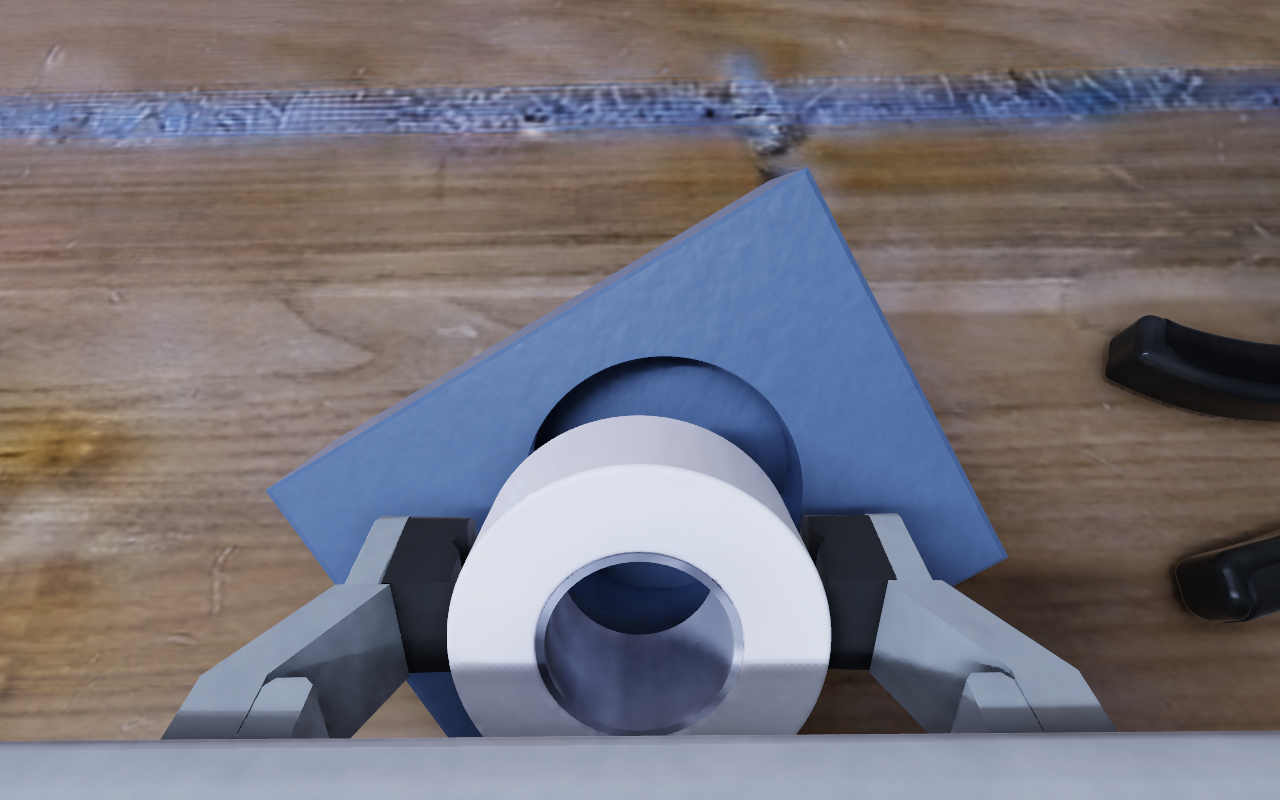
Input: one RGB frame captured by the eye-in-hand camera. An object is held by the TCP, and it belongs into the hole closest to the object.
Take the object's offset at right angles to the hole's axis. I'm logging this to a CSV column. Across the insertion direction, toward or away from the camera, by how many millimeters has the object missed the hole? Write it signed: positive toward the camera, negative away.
-5
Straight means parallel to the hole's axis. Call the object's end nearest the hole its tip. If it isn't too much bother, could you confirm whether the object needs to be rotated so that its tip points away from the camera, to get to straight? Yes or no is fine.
Yes
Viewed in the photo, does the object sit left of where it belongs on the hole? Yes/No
Yes
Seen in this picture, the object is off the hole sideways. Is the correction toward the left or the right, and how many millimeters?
Toward the right, 5 mm
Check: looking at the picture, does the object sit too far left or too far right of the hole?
Too far left
